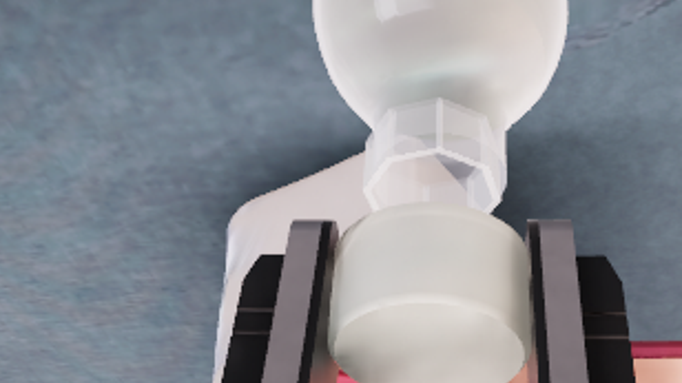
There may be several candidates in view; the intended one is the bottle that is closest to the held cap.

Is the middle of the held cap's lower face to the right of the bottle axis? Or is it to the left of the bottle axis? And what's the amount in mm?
0 mm
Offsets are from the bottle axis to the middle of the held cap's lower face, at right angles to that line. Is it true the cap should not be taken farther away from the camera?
No
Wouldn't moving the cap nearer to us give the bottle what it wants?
No
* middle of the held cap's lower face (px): (430, 264)
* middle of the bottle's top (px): (431, 195)
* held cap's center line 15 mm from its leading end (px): (428, 344)
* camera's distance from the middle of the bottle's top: 18.2 cm
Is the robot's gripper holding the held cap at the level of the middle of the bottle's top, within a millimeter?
no
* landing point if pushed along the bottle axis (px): (432, 150)
